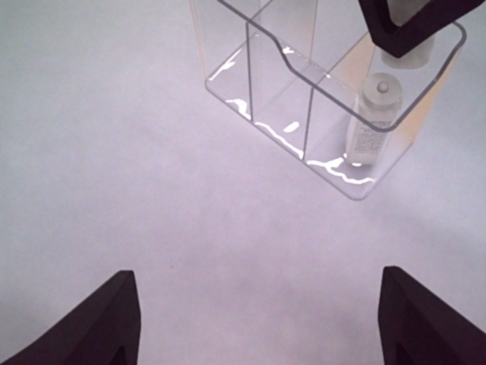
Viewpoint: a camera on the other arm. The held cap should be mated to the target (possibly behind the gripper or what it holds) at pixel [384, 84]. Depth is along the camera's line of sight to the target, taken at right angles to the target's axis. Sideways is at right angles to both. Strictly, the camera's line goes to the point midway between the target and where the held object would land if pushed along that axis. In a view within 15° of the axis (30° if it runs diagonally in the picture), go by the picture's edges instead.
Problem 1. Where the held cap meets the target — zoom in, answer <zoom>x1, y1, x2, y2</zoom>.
<zoom>360, 0, 470, 110</zoom>
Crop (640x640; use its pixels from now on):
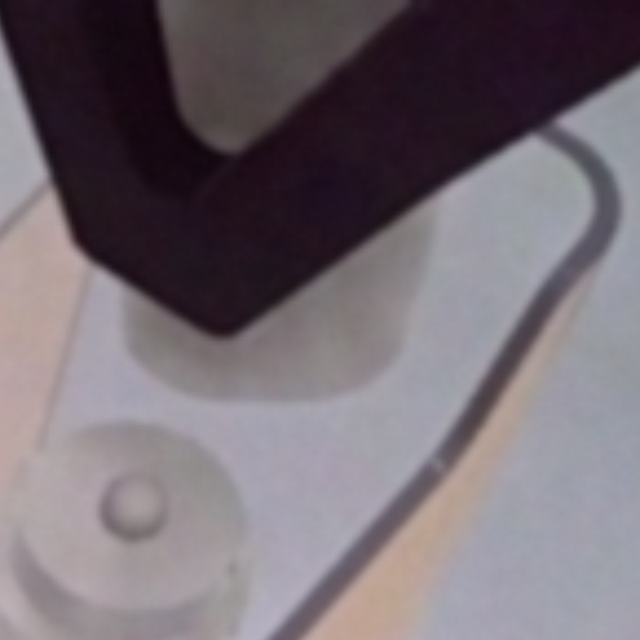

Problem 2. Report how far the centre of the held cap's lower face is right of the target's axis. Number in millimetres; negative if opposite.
4.0

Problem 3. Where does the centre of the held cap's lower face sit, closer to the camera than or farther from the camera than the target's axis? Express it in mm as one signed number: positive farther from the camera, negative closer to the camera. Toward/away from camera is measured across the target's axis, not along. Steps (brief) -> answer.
Lower end at (261, 291), target at (140, 488)
Gap along the axis ≈ 21.6 mm
Pushed straight on, it lands at (205, 447)
Its miss has a component of 57.9 px farther from the camera
Scale that way ≈ 9.91 px/mm
Offset = 57.9 / 9.91 = 5.8 mm
=> 5.8

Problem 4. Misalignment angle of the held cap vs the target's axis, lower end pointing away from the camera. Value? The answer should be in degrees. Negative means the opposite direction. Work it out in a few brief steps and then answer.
Lower end at (261, 291)
20 mm back along its center line: (298, 108)
If it were straight, that would be at (321, 125)
The difference has a component of 11.3 px farther from the camera
At about 10.83 px/mm, that's 11.3 / 10.83 = 1.0 mm
Its tail end leans asin(1.0 / 20) = 3° that way, so its lower end points closer to the camera
=> -3

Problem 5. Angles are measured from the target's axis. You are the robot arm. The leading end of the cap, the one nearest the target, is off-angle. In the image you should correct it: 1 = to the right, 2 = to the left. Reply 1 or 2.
2

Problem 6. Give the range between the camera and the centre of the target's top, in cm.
29.7 cm

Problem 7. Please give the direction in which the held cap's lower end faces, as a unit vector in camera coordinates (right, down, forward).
[0.11, 0.48, 0.87]

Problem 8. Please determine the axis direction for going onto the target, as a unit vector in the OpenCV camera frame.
[0.03, 0.40, 0.91]

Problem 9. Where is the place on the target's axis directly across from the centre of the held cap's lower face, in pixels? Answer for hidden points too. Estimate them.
(192, 335)
